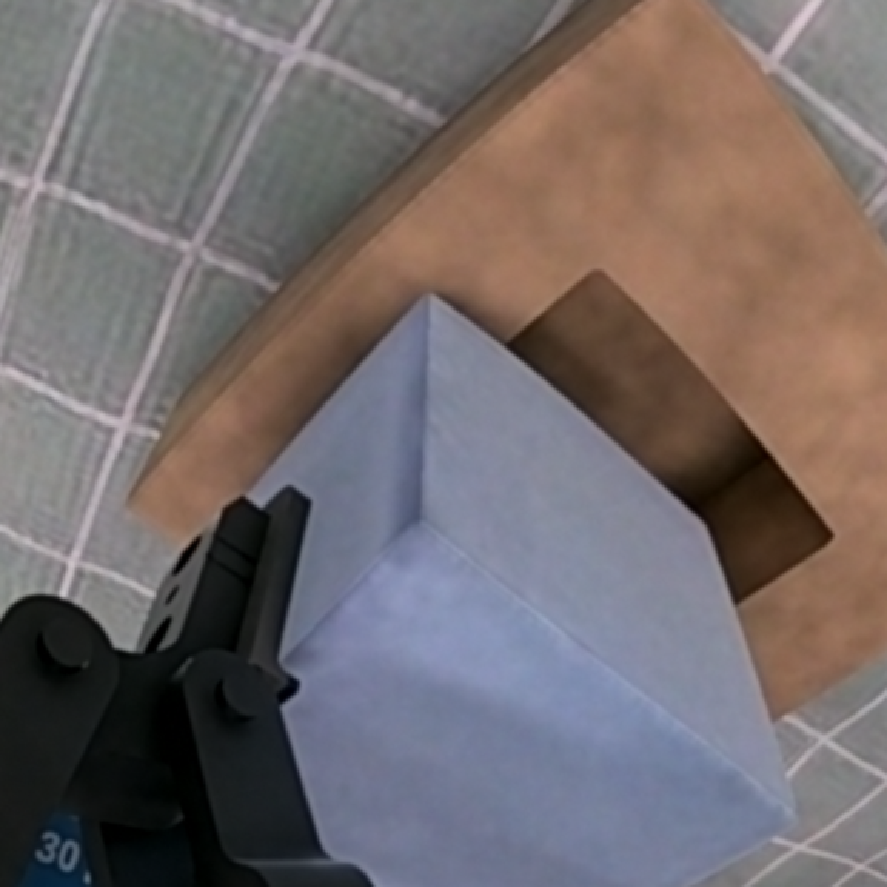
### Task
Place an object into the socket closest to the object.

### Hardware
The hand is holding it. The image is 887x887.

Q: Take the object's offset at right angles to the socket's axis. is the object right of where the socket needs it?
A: no

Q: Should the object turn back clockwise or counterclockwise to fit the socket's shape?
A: clockwise
